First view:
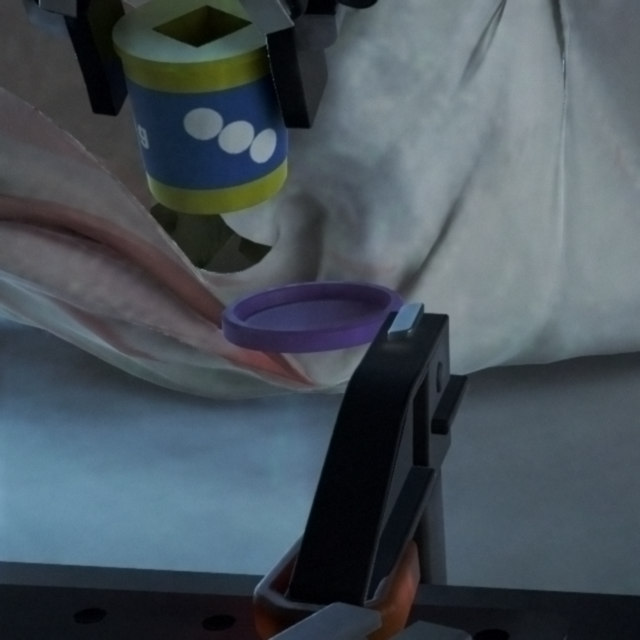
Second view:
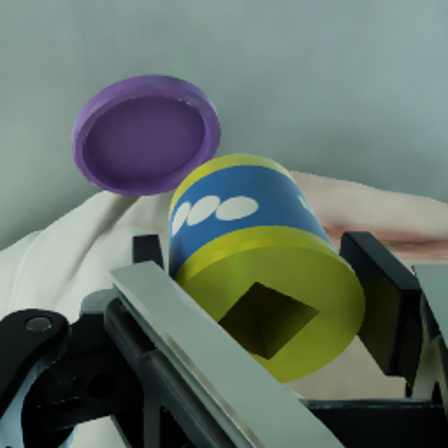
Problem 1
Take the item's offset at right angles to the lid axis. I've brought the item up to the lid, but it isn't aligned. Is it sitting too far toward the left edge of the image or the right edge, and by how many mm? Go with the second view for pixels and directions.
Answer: The right edge, 22.8 mm
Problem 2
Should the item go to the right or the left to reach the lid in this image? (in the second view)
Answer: The left
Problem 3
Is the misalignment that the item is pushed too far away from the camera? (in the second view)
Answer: No
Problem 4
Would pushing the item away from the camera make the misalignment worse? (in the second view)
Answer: No
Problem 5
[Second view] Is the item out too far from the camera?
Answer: No
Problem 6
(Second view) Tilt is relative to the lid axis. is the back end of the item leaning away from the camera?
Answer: no
